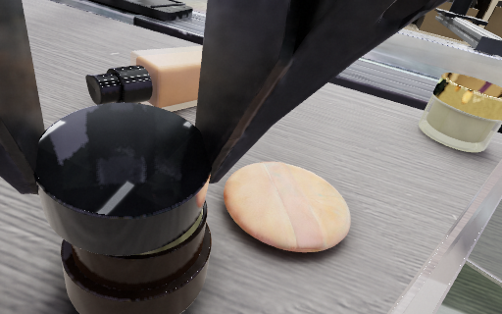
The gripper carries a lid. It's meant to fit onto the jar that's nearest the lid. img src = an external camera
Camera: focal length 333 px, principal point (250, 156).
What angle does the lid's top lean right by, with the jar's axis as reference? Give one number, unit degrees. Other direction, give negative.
+0.1
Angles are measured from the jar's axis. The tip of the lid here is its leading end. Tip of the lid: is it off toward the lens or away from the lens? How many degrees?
Away from the lens, 9.2°
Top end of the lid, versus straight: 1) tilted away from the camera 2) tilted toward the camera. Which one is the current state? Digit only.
2
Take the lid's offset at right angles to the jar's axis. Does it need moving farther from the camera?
No.
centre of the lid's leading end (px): (130, 188)
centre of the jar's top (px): (141, 206)
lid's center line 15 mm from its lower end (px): (129, 151)
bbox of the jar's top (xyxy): [67, 167, 207, 259]
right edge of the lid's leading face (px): (204, 187)
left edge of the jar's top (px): (67, 208)
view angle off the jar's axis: 48.0°
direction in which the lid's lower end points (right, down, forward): [-0.23, 0.73, 0.65]
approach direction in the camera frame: [-0.19, 0.83, 0.53]
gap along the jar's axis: 5 mm
